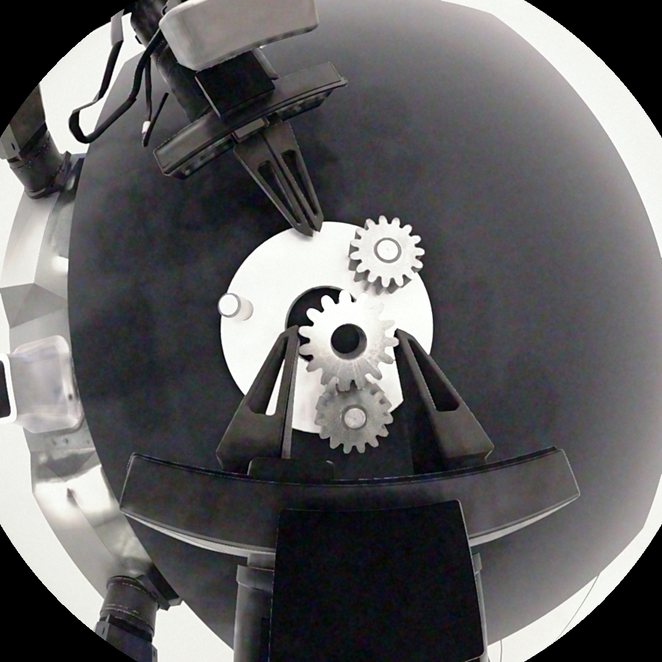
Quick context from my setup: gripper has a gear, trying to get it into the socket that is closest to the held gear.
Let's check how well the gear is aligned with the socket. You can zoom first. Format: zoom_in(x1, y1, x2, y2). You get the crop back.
zoom_in(220, 230, 440, 450)
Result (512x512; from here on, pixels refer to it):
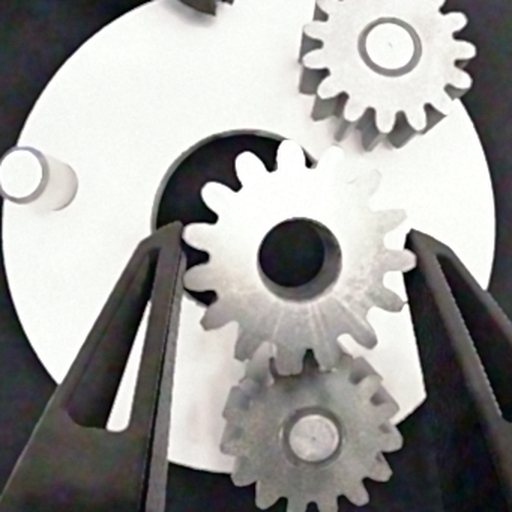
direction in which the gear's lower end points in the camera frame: [-0.01, -0.01, 1.00]
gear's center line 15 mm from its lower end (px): (295, 256)

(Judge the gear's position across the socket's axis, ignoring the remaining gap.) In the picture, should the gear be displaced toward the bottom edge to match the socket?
No

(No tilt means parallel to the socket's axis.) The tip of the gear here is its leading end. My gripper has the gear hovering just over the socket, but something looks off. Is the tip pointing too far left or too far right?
Too far left.

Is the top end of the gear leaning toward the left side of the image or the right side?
Right side
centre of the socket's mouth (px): (243, 222)
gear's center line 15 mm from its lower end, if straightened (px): (293, 252)

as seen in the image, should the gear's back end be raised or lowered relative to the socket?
it should be raised.

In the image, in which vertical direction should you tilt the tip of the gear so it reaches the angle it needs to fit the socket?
Down

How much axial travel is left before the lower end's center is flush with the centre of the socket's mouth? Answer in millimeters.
Can't tell exactly from nearly end-on: about 16 to 33 mm. A side view would settle it.
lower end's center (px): (290, 253)

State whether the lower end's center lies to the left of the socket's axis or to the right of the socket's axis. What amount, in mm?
12 mm right

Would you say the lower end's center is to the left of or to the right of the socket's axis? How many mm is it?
12 mm right
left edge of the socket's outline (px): (149, 222)
